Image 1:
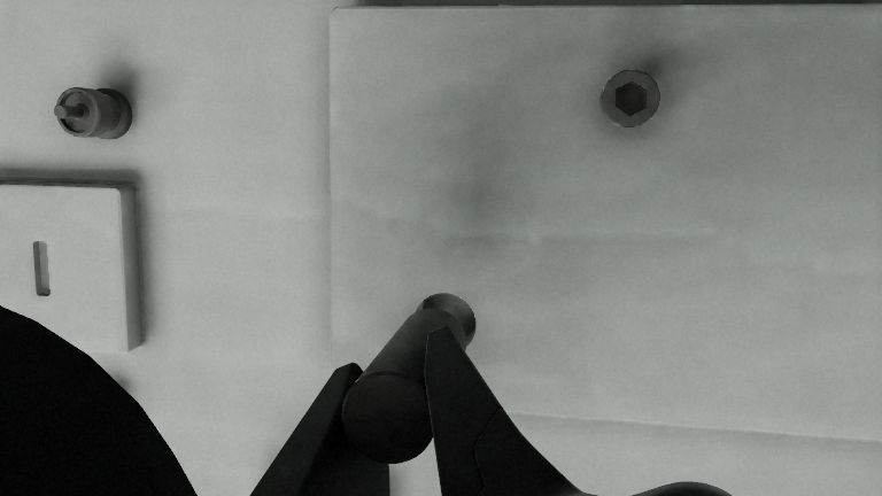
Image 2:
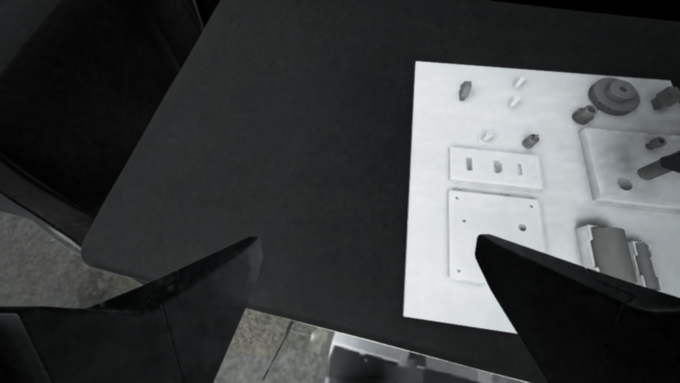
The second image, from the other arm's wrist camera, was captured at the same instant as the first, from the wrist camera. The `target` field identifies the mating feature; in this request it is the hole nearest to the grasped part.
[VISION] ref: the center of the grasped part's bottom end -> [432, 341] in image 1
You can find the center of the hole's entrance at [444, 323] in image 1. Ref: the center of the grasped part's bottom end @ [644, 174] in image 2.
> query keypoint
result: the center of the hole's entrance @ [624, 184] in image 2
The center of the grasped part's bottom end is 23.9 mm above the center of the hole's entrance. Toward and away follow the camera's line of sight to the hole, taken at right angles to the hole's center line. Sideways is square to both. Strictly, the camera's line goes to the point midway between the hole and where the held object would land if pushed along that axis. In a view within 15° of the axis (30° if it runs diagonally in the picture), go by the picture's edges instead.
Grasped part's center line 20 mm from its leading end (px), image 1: [418, 366]
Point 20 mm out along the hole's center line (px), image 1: [432, 345]
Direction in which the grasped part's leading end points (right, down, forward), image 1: [0.14, -0.13, 0.98]
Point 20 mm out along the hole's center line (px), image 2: [641, 177]
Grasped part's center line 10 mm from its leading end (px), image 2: [653, 170]
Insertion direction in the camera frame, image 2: [0.03, 0.36, 0.93]
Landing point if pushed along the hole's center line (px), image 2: [624, 182]
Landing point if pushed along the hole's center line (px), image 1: [447, 316]
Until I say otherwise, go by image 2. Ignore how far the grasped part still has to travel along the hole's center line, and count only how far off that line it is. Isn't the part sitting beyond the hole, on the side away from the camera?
Yes
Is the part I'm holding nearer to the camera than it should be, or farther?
It's farther than it should be.
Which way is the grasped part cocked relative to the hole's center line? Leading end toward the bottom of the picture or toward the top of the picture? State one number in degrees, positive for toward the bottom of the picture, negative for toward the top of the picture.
1
